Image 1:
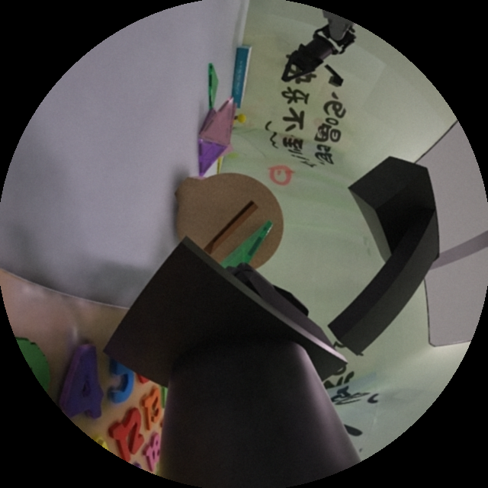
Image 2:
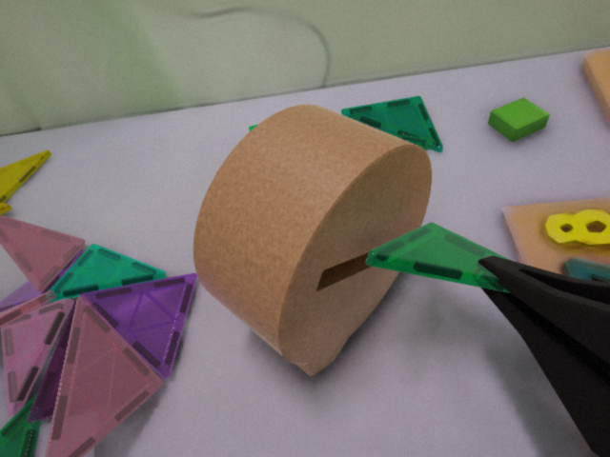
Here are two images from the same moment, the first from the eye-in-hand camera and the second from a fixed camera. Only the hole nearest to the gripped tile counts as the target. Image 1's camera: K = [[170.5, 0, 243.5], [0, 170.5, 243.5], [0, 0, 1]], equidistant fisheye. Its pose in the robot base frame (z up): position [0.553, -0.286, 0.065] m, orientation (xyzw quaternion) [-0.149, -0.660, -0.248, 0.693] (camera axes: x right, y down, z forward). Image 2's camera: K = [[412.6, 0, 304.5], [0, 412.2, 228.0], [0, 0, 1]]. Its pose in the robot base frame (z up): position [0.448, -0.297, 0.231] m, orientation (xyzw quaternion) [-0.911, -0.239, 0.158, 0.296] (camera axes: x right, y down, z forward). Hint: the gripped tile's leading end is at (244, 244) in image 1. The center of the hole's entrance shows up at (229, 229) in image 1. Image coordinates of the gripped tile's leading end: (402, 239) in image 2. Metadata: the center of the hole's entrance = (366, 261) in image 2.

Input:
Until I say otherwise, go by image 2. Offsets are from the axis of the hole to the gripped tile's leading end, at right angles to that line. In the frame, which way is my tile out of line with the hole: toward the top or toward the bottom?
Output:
top
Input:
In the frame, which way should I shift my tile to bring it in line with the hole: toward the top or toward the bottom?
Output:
bottom
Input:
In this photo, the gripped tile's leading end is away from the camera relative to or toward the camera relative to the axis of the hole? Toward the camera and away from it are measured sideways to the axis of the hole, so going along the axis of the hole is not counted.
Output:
toward
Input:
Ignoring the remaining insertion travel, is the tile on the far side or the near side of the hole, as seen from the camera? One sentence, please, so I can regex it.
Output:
It is on the near side.
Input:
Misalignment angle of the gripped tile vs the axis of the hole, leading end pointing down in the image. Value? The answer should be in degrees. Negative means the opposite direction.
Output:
1.3
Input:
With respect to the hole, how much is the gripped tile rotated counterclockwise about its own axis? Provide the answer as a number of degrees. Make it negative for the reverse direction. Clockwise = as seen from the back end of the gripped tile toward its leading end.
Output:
-0.7
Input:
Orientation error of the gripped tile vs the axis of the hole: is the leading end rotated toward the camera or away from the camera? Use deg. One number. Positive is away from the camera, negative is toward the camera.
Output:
-2.9
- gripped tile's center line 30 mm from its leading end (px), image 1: (244, 259)
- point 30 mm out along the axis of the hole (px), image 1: (227, 239)
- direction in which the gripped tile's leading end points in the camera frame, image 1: [0.01, -0.43, 0.90]
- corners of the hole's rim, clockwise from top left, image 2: (323, 270), (404, 238), (397, 254), (315, 292)
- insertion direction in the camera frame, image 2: [-0.74, -0.45, 0.50]
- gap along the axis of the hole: 13 mm
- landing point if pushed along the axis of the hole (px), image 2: (377, 225)
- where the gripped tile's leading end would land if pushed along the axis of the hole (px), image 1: (244, 239)
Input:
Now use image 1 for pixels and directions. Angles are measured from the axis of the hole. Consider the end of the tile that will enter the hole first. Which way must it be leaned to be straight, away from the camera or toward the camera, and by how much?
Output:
Away from the camera, 2.4°
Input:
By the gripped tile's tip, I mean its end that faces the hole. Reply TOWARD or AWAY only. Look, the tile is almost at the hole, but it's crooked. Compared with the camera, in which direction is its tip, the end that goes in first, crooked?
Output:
TOWARD
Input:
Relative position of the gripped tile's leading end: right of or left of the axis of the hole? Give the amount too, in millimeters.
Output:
right, 16 mm
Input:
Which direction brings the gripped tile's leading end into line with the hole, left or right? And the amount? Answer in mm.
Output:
left, 16 mm
